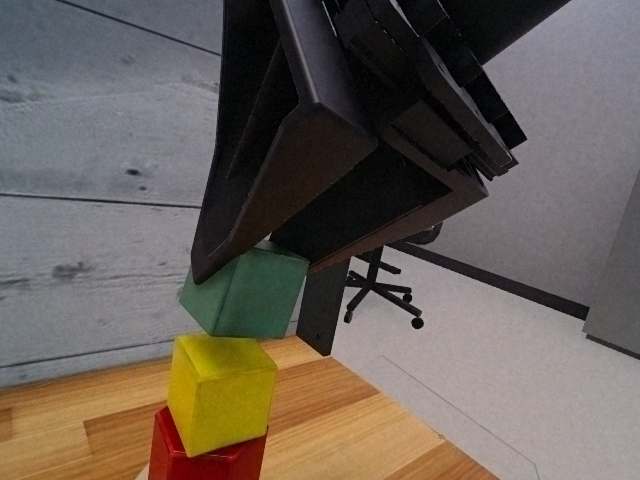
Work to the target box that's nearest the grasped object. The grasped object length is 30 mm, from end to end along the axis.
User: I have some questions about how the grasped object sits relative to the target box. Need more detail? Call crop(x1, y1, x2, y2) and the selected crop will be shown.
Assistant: crop(90, 220, 310, 440)
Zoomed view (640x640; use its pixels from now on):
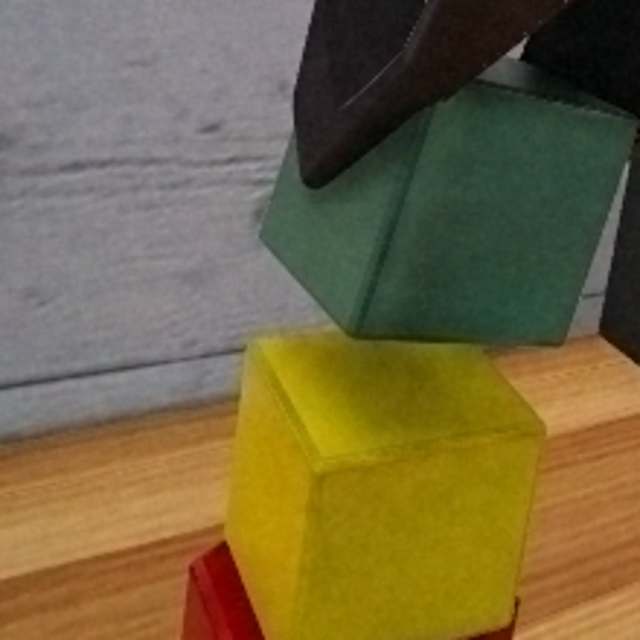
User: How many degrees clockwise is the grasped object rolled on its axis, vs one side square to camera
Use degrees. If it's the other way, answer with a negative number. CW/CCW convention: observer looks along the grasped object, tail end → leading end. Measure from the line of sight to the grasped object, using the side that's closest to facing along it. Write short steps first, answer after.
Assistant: Across its leading end, its midline runs from (296, 287) to (505, 303)
Square to the camera, that would run from (290, 261) to (522, 328)
So it's rolled about 33° counterclockwise
Answer: -33
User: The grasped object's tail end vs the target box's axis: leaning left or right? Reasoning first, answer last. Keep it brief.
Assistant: Leading end at (408, 295)
20 mm back along its center line: (460, 141)
If it were straight, that would be at (431, 140)
The difference has a component of 28.4 px right
At about 8.51 px/mm, that's 28.4 / 8.51 = 3.3 mm
Its tail end leans asin(3.3 / 20) = 9° that way, so its leading end points left
Answer: right
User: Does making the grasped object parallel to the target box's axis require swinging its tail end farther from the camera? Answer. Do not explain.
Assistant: no
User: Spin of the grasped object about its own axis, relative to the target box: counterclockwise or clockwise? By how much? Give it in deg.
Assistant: counterclockwise, 5°
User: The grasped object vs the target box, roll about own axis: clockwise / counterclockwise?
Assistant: counterclockwise
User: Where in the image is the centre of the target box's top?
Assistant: (396, 378)
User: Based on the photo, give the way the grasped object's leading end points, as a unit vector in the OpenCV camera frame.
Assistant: [-0.32, 0.94, 0.05]
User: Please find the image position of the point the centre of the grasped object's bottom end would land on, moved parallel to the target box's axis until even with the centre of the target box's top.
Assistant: (395, 379)
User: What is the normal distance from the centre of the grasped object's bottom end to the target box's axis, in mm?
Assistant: 0.3 mm
